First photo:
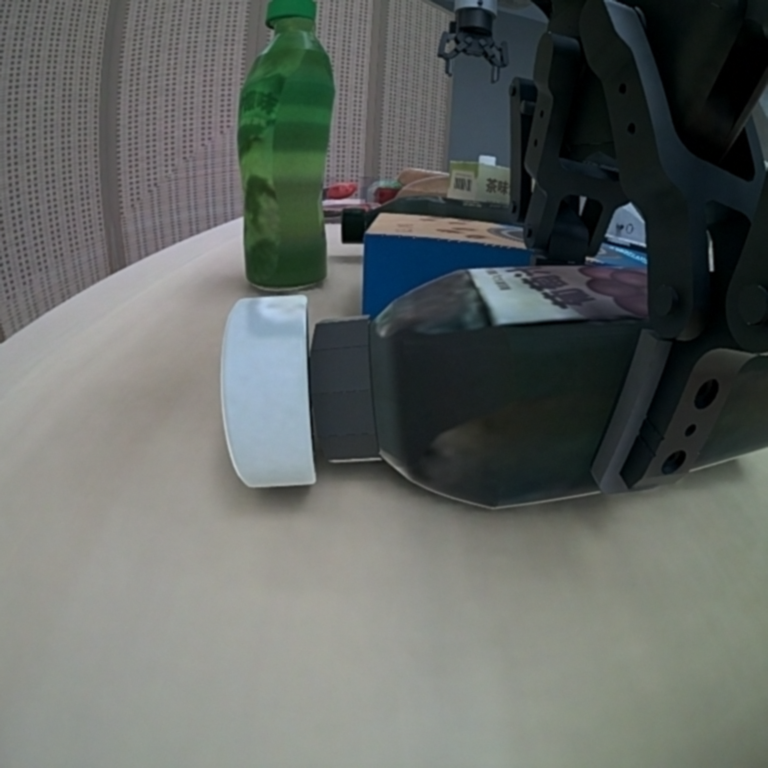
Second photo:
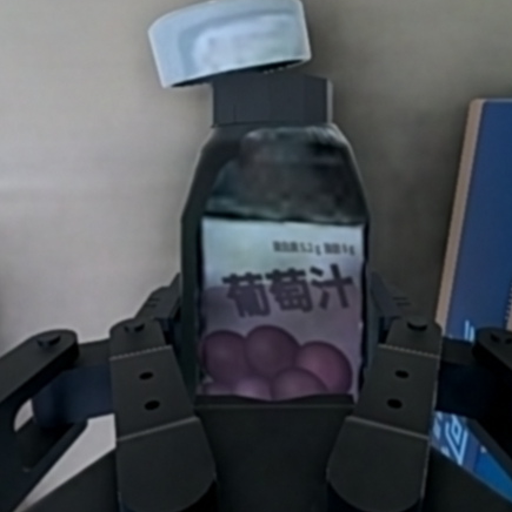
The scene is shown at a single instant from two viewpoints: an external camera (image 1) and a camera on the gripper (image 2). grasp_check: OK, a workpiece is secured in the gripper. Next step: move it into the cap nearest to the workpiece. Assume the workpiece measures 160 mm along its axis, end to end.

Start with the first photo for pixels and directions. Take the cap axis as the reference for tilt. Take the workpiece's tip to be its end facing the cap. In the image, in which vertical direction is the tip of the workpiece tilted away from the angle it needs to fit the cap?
Down

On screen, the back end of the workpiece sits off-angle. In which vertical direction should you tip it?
Down

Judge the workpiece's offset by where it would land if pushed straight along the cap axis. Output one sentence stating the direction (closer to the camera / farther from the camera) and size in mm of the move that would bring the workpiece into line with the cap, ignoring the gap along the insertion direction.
Move it 11 mm closer to the camera.

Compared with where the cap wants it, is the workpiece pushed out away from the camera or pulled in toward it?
Pushed out

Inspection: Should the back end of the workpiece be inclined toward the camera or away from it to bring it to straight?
The back end should be inclined 13° away from the camera.

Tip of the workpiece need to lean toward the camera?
Yes

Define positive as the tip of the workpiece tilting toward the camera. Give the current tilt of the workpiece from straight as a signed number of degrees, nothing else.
-13

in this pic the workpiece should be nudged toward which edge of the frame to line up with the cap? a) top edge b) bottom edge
a
